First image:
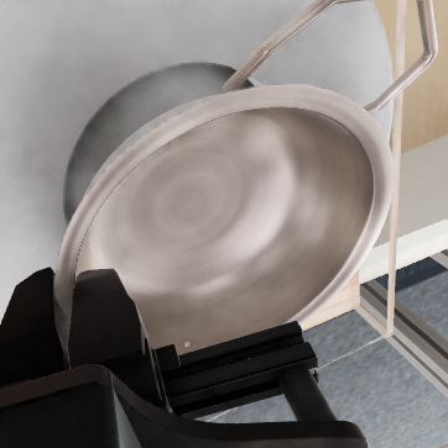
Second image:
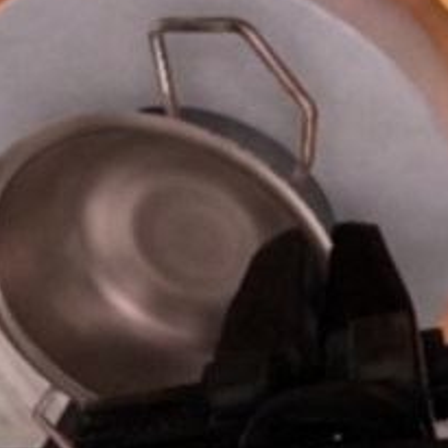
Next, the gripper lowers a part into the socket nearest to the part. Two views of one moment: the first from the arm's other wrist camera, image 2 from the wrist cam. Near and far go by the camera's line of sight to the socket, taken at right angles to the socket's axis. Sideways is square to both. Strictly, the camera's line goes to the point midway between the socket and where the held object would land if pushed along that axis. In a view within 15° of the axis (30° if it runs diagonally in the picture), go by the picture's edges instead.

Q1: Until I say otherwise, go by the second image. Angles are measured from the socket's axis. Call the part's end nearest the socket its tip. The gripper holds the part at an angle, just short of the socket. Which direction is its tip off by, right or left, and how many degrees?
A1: Right, 5 degrees

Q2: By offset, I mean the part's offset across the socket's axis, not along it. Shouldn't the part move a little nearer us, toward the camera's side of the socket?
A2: No

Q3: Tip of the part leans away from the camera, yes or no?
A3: Yes

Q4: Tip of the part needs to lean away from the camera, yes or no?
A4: No
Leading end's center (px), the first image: (188, 203)
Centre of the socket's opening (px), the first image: (182, 193)
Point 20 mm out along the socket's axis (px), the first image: (207, 221)
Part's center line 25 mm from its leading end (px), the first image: (222, 252)
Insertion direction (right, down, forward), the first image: [-0.25, -0.56, 0.79]
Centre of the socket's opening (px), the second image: (203, 228)
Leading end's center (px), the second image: (197, 239)
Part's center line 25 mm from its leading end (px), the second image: (163, 289)
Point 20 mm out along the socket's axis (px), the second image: (180, 275)
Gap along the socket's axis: 6.0 mm
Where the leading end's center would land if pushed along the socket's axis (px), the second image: (204, 226)
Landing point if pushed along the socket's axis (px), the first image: (182, 195)

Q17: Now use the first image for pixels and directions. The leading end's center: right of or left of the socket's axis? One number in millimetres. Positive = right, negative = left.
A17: -0.6
